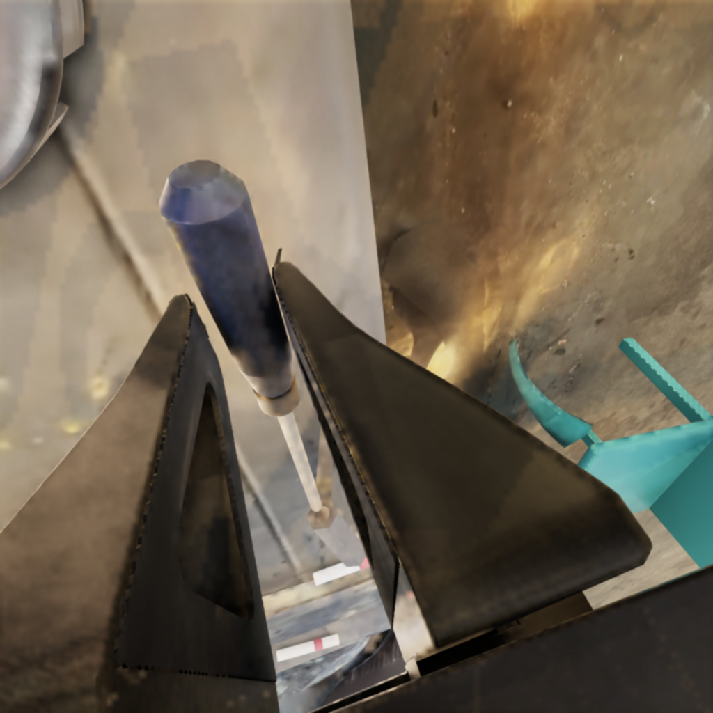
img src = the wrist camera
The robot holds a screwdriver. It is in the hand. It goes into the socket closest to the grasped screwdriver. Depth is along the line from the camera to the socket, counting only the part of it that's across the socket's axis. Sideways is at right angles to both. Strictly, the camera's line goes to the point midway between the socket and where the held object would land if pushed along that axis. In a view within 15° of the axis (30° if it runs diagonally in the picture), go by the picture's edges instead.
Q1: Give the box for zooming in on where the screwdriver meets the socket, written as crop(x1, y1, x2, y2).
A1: crop(260, 450, 360, 550)
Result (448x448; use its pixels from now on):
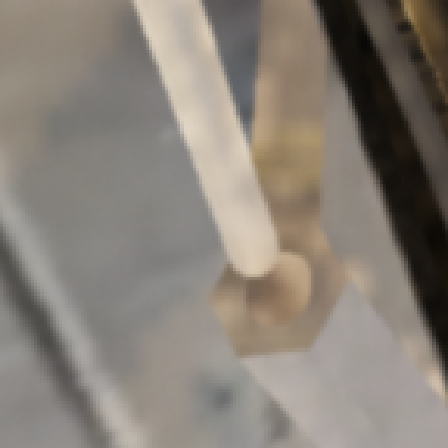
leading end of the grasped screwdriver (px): (255, 253)
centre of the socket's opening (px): (278, 288)
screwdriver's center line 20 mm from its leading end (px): (222, 164)
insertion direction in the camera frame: [0.29, 0.66, 0.69]
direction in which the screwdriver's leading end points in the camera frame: [0.06, 0.62, 0.78]
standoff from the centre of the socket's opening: 3 mm
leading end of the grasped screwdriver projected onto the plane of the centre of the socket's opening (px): (266, 267)
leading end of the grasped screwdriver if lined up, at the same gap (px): (267, 275)

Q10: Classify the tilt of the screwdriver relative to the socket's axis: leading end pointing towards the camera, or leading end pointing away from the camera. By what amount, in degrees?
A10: 12° away

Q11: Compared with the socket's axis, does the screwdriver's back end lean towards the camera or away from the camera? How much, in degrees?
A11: 12° towards

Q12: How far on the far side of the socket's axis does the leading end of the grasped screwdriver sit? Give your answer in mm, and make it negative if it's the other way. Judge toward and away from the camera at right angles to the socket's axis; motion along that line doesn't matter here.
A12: 2

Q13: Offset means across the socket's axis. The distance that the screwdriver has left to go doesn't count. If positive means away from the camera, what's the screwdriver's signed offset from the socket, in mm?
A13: +2 mm
